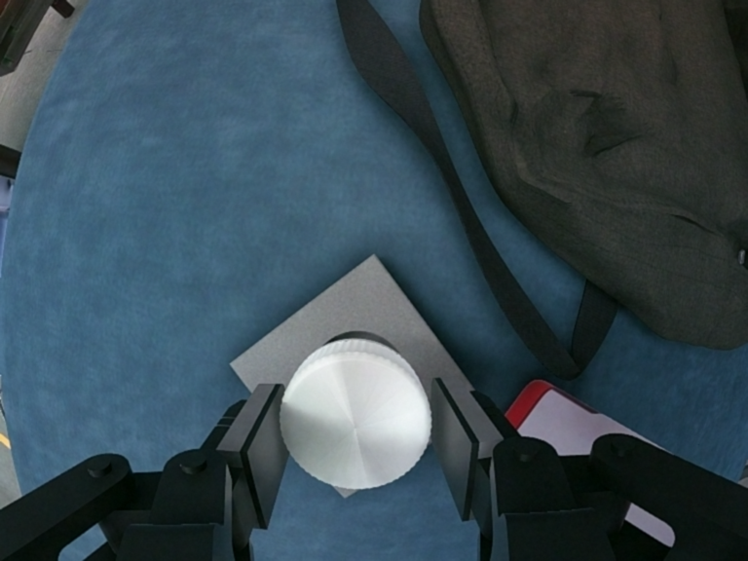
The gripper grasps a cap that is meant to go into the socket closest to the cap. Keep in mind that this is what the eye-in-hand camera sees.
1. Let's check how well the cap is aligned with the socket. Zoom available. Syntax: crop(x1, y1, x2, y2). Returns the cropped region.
crop(220, 210, 510, 500)
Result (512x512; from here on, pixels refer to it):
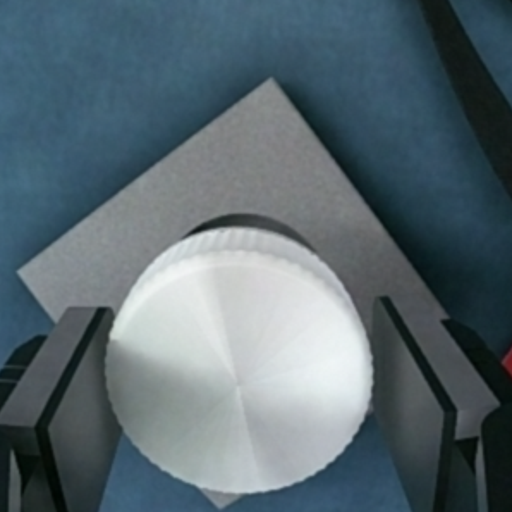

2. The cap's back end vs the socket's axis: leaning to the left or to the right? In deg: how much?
Right, 1°

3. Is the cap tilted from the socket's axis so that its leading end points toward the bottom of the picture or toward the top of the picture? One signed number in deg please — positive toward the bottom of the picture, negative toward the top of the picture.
-1

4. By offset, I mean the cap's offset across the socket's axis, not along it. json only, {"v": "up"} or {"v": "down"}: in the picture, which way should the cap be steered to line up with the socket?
{"v": "down"}

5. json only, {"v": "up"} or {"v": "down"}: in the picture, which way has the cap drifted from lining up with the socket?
{"v": "up"}

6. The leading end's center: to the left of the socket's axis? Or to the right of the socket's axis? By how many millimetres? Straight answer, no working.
Right, 0.2 mm

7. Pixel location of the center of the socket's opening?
(244, 297)

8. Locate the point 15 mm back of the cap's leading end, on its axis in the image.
(240, 375)

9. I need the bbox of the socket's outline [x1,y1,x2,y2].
[161, 213, 328, 375]

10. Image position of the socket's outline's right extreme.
(330, 296)

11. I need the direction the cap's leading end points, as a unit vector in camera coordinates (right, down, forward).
[-0.04, -0.01, 1.00]

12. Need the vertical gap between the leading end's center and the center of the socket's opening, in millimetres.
53.9 mm

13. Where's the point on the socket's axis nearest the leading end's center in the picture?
(240, 379)

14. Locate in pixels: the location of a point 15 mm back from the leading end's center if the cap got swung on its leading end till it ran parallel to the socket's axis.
(238, 374)

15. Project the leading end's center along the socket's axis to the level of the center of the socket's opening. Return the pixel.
(245, 270)
